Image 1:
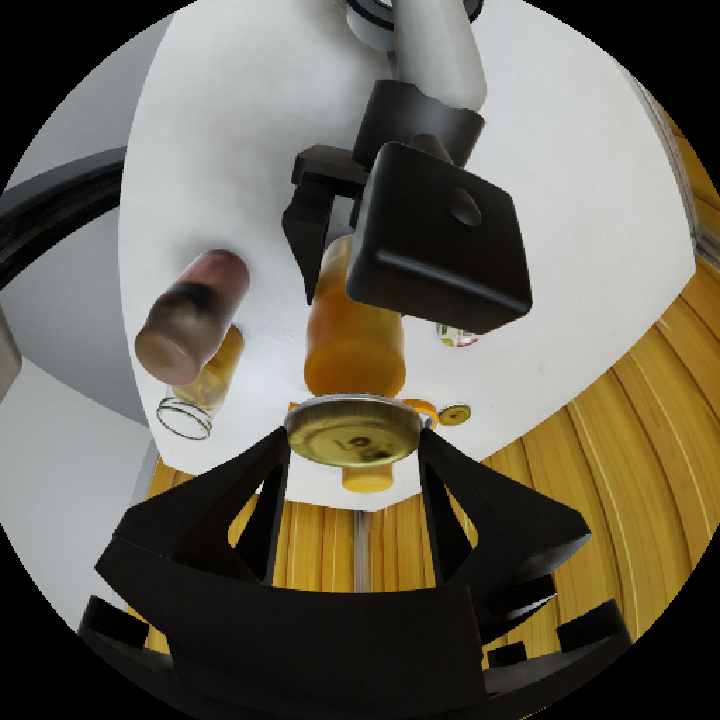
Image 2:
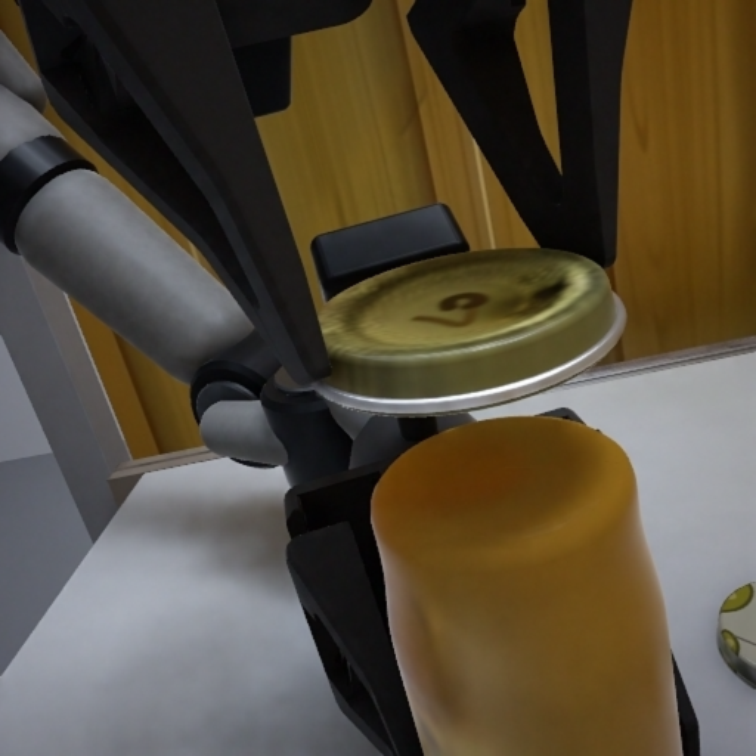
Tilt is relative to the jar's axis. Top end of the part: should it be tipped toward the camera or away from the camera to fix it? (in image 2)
away
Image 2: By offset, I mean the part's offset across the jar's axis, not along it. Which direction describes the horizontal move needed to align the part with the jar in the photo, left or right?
Right
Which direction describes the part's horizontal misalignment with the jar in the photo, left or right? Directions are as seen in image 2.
Left
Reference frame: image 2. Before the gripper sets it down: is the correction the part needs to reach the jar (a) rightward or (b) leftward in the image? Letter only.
a
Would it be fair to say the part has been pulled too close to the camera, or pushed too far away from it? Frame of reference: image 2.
pushed
